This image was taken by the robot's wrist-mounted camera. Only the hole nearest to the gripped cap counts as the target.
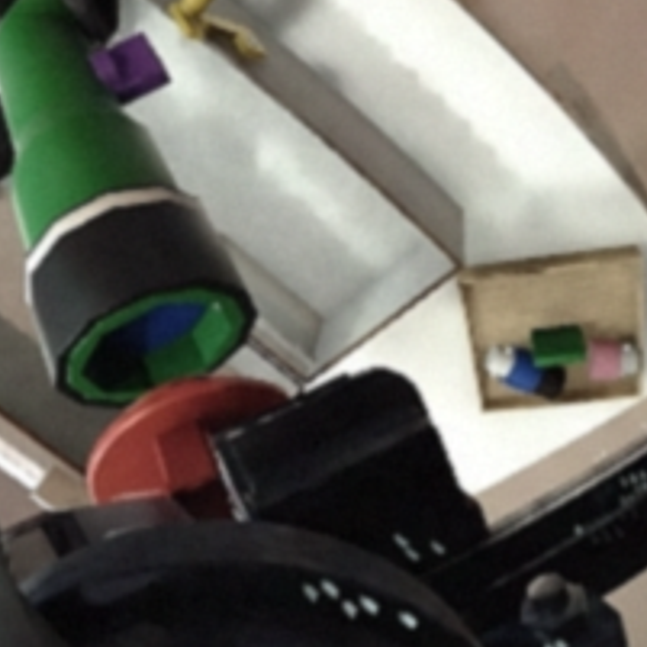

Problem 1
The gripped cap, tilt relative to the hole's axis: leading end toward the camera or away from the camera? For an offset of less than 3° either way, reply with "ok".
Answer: Away
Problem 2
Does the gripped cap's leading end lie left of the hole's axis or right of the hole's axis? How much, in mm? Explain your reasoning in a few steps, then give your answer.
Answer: Leading end at [188, 427], hole at [158, 351]
Gap along the axis ≈ 25.1 mm
Pushed straight in, it lands at [156, 350]
Its miss has a component of 1.3 px left
Scale that way ≈ 3.55 px/mm
Offset = 1.3 / 3.55 = 0.4 mm
Answer: 0.4 mm left
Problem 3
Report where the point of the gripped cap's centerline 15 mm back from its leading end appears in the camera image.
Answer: [204, 471]
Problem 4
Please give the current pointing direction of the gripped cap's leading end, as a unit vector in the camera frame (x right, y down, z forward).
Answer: [-0.30, -0.68, 0.67]
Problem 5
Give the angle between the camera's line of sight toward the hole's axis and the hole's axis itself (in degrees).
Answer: 61
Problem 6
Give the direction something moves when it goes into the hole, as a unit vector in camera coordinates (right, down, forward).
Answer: [-0.38, -0.82, 0.42]
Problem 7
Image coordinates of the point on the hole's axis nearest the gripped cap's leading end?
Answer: [190, 427]
